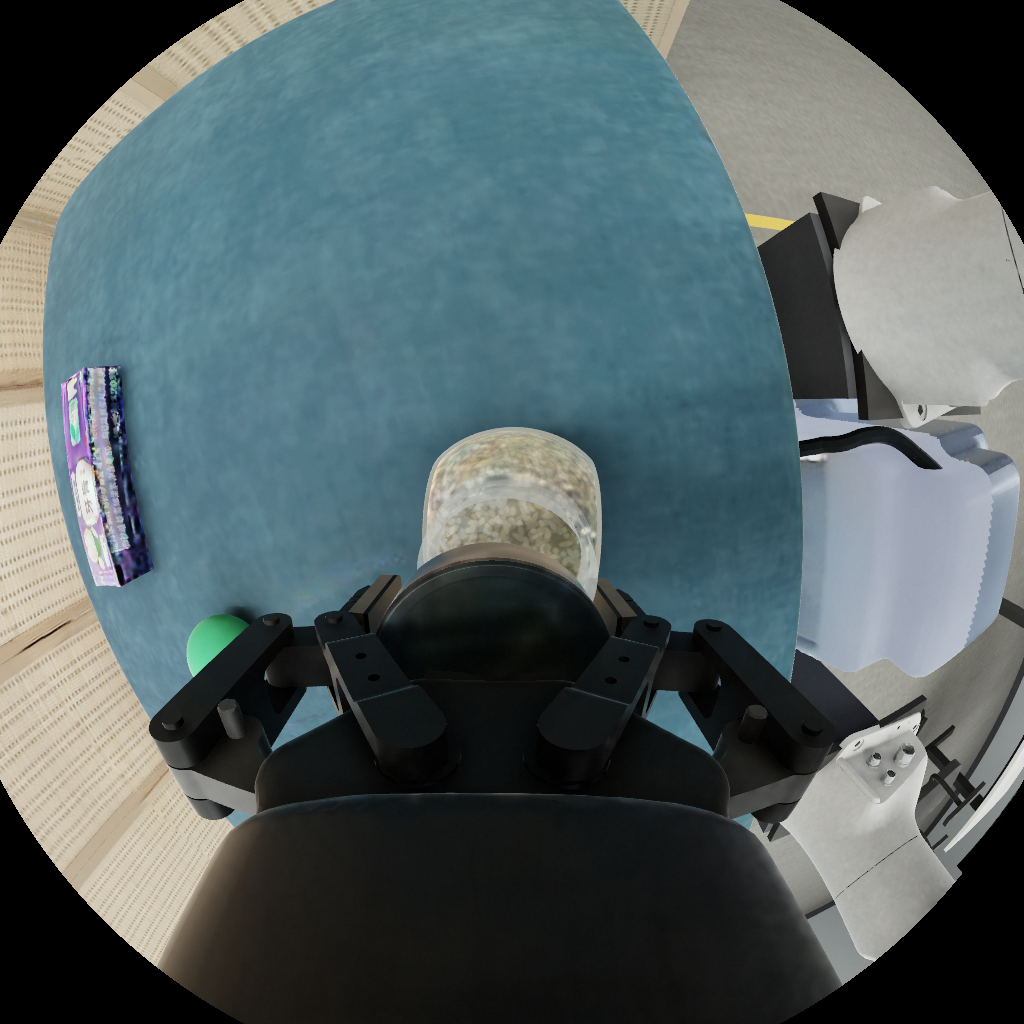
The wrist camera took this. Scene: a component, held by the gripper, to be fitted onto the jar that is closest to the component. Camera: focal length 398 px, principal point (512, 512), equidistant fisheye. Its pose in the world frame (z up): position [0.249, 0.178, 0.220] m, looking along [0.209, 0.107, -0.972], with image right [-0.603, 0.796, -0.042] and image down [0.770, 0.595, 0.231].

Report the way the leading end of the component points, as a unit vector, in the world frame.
[0.15, -0.01, -0.99]
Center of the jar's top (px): (506, 579)
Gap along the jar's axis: 17.0 mm
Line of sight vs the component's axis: 26 degrees
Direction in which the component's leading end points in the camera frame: [-0.05, -0.12, 0.99]
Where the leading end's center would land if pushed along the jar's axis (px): (496, 619)

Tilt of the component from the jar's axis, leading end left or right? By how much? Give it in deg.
Left, 4 degrees
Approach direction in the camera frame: [0.04, -0.23, 0.97]
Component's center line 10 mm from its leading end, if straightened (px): (489, 664)

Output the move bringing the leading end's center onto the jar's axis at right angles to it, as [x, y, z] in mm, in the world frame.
[-14.2, -6.5, 0.0]

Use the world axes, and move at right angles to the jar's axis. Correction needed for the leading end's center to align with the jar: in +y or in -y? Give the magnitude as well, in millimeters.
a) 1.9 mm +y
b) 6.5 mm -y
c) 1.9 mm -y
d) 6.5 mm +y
b
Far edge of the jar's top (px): (494, 655)
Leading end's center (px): (492, 646)
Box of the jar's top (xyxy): [416, 489, 598, 656]

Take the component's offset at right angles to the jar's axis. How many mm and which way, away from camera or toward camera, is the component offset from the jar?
15.6 mm away from the camera.

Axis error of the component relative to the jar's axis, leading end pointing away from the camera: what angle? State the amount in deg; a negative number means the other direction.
7

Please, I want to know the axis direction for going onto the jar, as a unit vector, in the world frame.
[0.00, 0.00, -1.00]
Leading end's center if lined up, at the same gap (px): (503, 602)
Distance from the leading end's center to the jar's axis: 15.6 mm
